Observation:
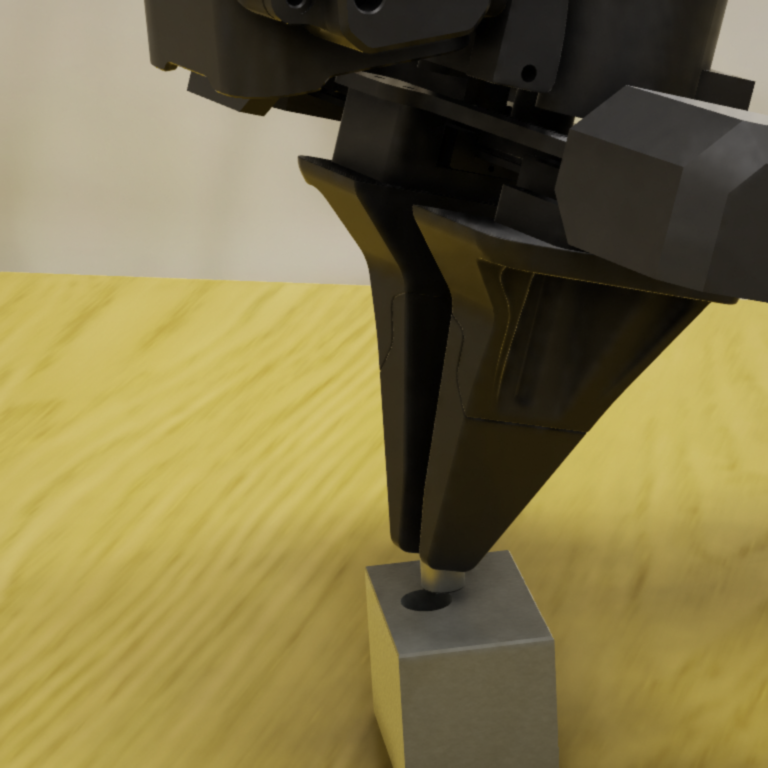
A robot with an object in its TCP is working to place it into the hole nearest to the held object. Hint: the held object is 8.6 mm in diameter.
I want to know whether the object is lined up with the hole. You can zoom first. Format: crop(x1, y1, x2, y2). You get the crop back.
crop(360, 480, 510, 630)
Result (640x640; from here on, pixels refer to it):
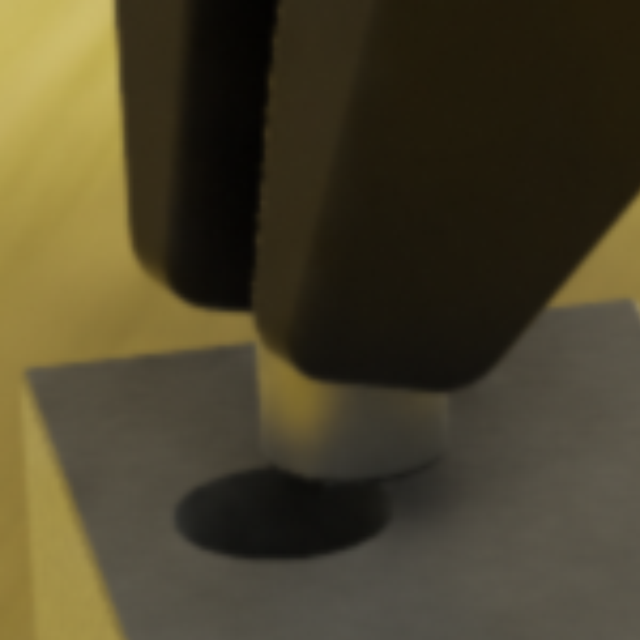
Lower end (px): (355, 451)
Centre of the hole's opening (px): (283, 512)
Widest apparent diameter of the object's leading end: 185 px
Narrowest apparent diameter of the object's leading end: 73 px
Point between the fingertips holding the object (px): (331, 349)
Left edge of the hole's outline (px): (172, 518)
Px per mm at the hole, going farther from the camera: 9.2
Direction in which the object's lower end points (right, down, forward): [0.05, 0.95, 0.32]
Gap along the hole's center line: 1.1 mm
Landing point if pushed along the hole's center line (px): (357, 472)

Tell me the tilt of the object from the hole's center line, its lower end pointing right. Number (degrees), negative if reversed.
0

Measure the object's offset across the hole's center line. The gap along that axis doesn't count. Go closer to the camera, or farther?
Closer.

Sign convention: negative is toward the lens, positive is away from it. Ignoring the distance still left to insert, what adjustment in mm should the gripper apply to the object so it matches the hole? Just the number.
-4.0

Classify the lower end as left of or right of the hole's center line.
Right

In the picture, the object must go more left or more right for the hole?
More left
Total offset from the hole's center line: 5.3 mm
